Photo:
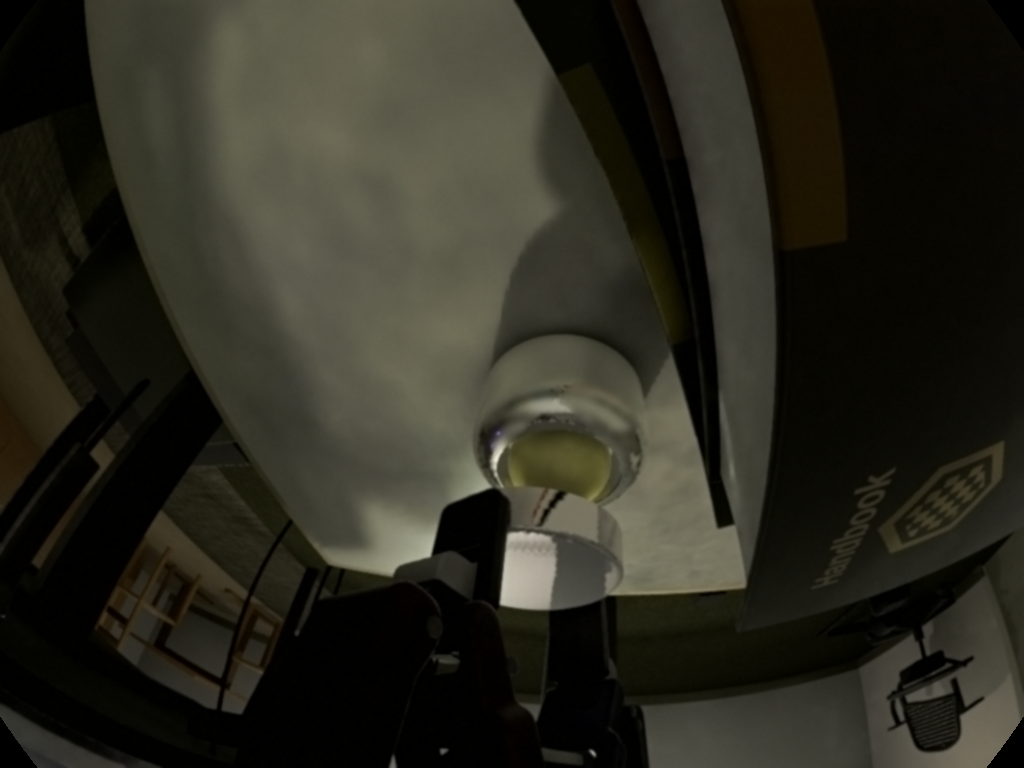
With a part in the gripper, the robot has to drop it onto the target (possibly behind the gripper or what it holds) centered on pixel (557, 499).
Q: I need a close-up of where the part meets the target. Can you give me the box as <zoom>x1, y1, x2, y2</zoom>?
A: <zoom>340, 350, 660, 670</zoom>
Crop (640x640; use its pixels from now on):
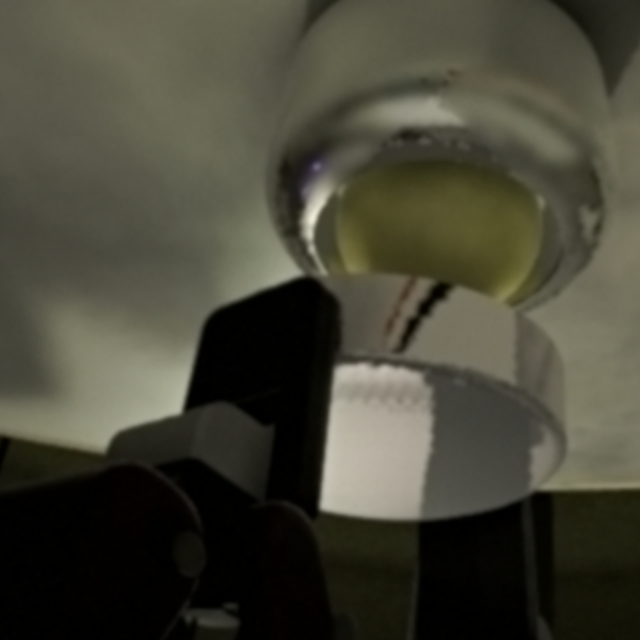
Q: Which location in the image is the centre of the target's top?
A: (434, 298)
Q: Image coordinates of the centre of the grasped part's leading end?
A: (383, 380)
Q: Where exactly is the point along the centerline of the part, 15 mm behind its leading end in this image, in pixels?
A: (375, 455)
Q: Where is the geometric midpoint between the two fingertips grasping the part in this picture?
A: (384, 384)
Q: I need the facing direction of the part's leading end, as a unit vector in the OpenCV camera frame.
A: [0.12, -0.62, 0.78]
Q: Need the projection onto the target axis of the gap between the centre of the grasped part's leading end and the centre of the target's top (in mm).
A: 19.1 mm
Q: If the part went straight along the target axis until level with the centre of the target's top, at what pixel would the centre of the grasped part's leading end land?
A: (393, 295)
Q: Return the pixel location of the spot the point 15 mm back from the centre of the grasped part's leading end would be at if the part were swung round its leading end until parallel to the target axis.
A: (374, 455)
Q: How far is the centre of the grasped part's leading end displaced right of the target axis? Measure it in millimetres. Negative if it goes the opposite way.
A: -7.8
